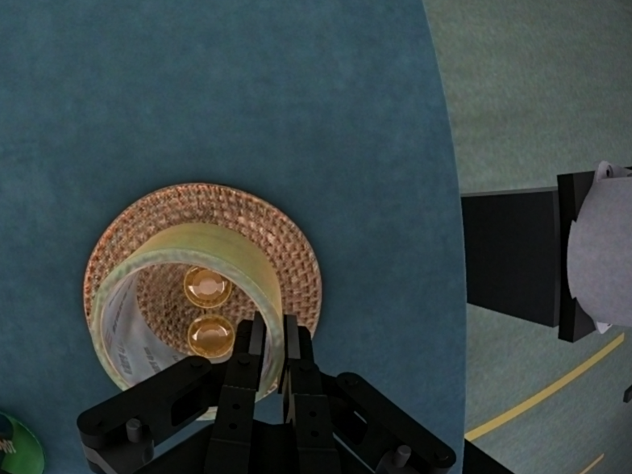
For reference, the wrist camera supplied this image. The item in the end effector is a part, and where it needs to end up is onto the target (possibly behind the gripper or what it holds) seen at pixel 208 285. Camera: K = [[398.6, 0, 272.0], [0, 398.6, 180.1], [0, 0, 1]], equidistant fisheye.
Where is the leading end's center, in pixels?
x=201, y=299
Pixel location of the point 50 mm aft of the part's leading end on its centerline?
x=183, y=341
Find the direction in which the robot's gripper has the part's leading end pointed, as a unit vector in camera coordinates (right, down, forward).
[0.00, -0.10, 0.99]
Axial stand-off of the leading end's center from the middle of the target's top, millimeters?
Hard to tell when looking along the axis: probably 1 to 27 mm. A look from the side would settle it.
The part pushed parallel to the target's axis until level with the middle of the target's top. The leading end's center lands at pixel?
x=200, y=291
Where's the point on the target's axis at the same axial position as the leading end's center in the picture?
x=209, y=293
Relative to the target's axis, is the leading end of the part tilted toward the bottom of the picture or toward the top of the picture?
Up
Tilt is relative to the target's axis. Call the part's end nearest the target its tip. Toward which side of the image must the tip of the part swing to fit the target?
Left
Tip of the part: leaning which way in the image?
Right
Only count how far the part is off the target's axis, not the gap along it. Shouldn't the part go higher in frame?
Yes
